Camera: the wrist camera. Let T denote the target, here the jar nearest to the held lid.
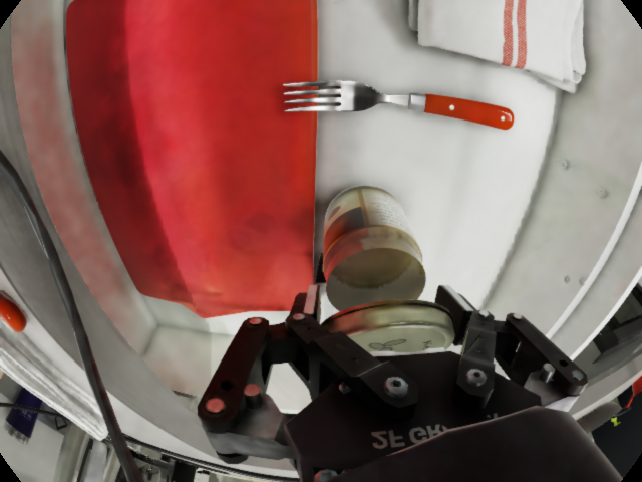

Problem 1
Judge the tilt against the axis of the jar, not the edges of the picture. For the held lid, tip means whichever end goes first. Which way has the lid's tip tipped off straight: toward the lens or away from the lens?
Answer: Toward the lens, by 10.9°.
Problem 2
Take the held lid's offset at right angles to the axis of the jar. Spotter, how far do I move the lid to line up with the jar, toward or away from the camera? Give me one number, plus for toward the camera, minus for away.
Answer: -4 mm
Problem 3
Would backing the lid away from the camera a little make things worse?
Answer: No
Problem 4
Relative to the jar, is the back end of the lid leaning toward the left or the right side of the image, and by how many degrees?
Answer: Toward the left side, 3.1 degrees
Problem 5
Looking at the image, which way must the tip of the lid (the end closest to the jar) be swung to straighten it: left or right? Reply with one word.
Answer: left
